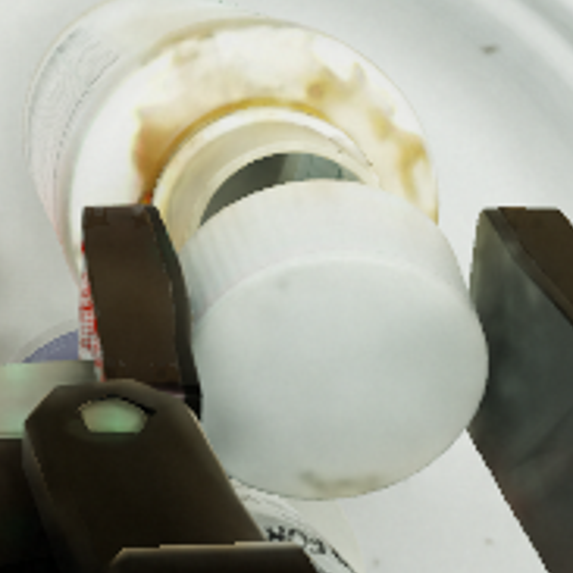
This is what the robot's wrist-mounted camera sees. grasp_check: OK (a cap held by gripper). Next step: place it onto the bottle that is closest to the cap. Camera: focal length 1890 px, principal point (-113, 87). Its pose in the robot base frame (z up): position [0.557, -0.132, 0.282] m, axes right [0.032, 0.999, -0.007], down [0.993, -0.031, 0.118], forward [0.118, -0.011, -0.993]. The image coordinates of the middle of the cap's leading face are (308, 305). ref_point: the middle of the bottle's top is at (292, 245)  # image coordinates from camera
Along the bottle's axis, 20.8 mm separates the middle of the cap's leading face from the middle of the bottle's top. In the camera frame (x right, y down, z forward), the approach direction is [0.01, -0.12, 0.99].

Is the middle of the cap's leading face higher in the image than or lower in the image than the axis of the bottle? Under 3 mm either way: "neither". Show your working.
Leading end at (308, 305), bottle at (292, 245)
Gap along the axis ≈ 20.8 mm
Pushed straight on, it lands at (264, 257)
Its miss has a component of 11.6 px down in the image
Scale that way ≈ 9.79 px/mm
Offset = 11.6 / 9.79 = 1.2 mm
Answer: neither
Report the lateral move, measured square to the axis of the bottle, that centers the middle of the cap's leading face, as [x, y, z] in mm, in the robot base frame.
[-1.1, 2.8, 0.0]
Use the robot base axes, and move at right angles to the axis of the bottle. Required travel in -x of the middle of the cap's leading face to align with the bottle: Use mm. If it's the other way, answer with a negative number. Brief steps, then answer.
Move right ≈ 2.8 mm, along [0.03, 1.00, 0.00]
Move down in the image ≈ -1.2 mm, along [1.00, -0.03, 0.00]
x: 2.8 × 0.03 + -1.2 × 1.0 = -1.1 mm
Answer: 1.1
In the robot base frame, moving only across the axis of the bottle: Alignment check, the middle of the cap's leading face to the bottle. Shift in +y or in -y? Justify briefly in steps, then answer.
Move right ≈ 2.8 mm, along [0.03, 1.00, 0.00]
Move down in the image ≈ -1.2 mm, along [1.00, -0.03, 0.00]
y: 2.8 × 1.0 + -1.2 × -0.03 = 2.8 mm
Answer: +y
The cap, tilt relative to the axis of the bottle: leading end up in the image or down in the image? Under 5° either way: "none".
up
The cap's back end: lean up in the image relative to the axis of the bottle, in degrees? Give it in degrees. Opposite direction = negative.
-22
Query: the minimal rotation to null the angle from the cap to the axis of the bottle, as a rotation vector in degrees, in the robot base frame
[-1, -22, 0]
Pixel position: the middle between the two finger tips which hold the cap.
(306, 304)
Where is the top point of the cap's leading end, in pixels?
(325, 176)
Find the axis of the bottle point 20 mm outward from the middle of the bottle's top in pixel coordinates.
(337, 290)
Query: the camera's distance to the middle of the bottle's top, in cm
19.5 cm
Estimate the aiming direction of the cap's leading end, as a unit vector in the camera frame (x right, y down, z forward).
[0.01, -0.49, 0.87]
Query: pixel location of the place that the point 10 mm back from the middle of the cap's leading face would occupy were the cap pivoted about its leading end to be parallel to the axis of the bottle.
(334, 333)
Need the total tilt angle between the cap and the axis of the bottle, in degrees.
22°
